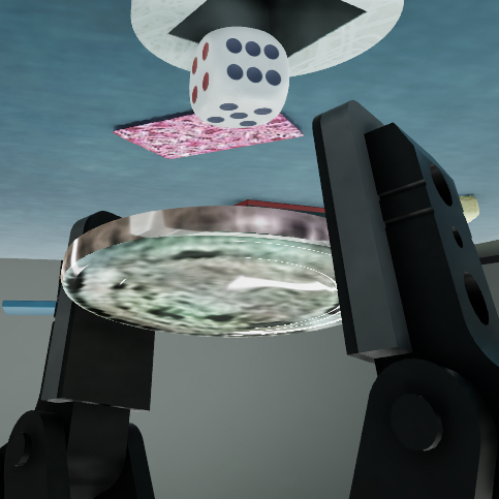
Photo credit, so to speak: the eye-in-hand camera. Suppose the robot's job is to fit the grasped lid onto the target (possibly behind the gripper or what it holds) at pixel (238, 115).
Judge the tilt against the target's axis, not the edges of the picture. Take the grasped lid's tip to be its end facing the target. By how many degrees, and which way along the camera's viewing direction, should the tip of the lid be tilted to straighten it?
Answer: 14° toward the camera

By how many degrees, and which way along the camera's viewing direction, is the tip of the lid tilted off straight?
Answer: 14° away from the camera

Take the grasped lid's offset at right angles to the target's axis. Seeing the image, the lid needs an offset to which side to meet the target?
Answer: The right

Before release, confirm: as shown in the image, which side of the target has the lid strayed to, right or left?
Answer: Left

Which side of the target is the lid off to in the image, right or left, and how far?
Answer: Left, 3.5 mm
